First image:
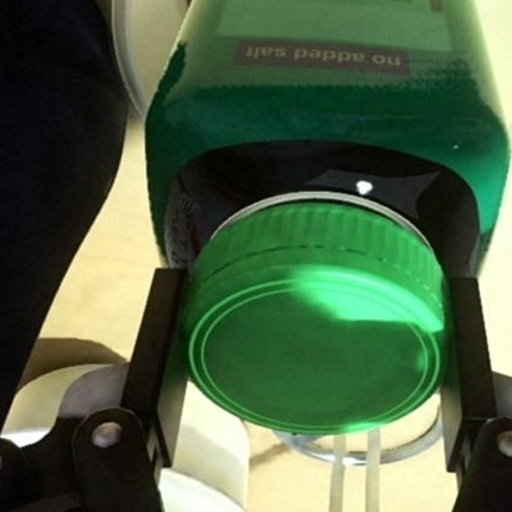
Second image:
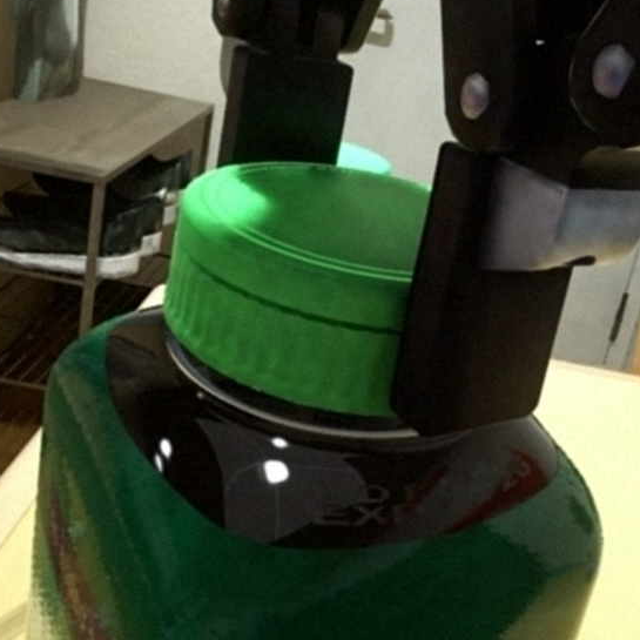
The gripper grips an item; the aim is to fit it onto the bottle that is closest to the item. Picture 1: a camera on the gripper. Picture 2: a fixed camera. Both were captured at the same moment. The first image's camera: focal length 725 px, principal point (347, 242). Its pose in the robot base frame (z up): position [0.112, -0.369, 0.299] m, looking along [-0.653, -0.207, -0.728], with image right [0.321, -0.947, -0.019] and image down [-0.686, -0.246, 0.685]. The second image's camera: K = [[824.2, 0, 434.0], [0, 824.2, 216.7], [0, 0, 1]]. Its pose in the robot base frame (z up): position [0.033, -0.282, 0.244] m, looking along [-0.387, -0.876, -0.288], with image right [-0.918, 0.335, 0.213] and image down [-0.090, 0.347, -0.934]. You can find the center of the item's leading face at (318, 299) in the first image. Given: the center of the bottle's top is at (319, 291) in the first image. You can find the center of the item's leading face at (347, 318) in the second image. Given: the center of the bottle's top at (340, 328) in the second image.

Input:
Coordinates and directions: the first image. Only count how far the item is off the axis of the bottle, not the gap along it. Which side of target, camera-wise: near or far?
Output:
Far.
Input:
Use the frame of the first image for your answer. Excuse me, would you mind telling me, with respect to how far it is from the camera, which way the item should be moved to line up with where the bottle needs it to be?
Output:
Nearer the camera
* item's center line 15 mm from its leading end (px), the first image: (315, 351)
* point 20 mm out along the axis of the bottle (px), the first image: (315, 360)
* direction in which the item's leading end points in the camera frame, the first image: [0.02, -0.69, 0.73]
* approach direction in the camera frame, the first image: [0.02, -0.69, 0.73]
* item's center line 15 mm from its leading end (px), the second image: (364, 235)
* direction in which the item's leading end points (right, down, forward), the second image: [-0.21, 0.93, 0.29]
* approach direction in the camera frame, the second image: [-0.21, 0.93, 0.29]
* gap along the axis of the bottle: 1.6 mm
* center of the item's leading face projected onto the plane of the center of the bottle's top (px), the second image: (346, 327)
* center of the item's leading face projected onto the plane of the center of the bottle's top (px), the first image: (319, 294)
